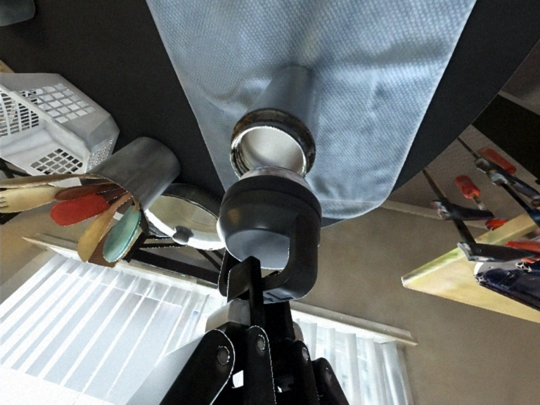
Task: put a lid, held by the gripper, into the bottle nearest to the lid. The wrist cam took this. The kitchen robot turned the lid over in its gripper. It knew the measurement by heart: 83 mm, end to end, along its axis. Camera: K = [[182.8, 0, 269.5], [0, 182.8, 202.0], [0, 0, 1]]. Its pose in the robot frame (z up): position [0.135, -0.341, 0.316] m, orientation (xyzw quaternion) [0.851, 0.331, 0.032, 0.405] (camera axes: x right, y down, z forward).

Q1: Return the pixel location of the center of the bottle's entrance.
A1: [267, 165]
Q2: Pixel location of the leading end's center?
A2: [273, 197]
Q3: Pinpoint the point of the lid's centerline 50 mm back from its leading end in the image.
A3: [265, 248]
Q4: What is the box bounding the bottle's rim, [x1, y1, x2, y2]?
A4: [231, 127, 305, 192]
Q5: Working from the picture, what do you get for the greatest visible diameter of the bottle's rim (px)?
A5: 76 px
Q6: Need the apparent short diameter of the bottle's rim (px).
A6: 62 px
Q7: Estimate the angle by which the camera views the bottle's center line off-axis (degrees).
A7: 37.3°
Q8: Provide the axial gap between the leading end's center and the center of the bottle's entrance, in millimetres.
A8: 26.7 mm
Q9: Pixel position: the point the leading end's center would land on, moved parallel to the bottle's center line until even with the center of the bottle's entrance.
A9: [278, 178]
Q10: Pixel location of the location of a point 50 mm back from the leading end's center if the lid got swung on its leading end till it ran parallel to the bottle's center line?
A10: [258, 247]
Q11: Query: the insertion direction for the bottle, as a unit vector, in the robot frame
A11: [0.00, 0.00, -1.00]
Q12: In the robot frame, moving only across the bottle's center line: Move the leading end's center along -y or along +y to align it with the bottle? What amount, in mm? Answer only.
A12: +y, 4.4 mm
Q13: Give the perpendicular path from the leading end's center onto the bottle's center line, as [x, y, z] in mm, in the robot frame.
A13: [-17.9, 4.4, 0.0]
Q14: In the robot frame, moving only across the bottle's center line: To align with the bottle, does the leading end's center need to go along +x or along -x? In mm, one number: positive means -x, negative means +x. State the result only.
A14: 17.9
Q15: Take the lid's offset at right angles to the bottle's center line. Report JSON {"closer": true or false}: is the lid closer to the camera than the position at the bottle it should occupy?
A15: {"closer": false}
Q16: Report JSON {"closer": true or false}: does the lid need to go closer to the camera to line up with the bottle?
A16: {"closer": true}
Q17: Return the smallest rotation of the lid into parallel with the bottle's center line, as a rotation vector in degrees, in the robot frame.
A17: [3, -5, 0]
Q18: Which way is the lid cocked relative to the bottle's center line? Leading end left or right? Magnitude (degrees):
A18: Left, 5.4°
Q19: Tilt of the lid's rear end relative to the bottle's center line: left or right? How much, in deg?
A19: Right, 5.4°
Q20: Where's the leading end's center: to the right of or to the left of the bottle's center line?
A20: Right
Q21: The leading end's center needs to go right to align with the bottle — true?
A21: No
